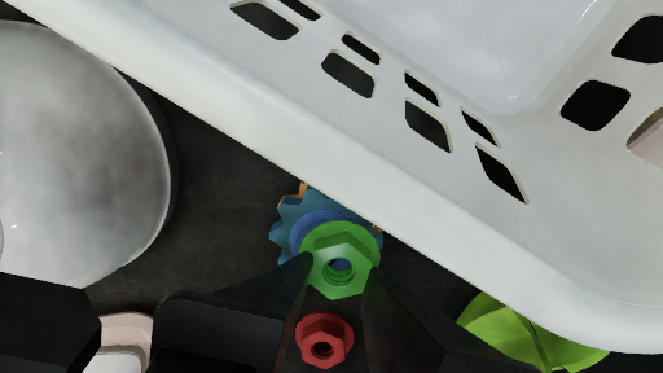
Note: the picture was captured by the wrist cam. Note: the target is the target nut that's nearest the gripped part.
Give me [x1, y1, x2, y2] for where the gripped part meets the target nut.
[260, 180, 410, 330]
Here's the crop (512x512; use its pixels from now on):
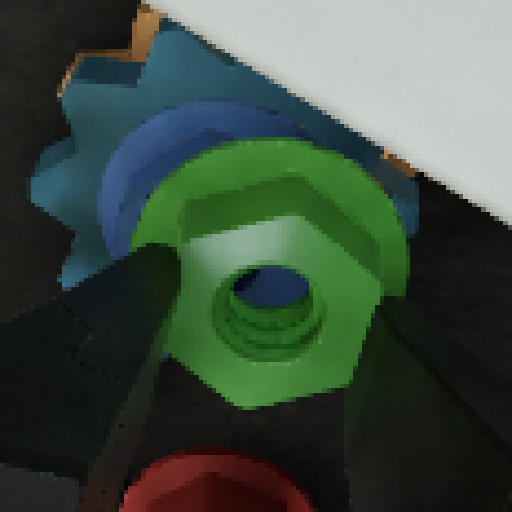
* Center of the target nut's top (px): (212, 258)
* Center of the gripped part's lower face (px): (269, 259)
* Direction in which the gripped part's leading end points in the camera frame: [0.02, -0.37, 0.93]
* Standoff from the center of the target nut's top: 6.3 mm
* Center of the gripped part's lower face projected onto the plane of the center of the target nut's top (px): (272, 232)

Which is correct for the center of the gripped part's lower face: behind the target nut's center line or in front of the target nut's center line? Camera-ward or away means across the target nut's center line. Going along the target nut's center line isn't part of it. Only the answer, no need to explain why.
In front

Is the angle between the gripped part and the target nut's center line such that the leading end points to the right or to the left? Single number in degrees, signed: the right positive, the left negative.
-3

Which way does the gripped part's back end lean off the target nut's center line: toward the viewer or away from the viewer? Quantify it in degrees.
Toward, 1°

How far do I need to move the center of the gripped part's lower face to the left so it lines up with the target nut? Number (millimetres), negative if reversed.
+7.0

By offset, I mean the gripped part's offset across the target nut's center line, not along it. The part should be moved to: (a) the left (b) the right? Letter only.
a
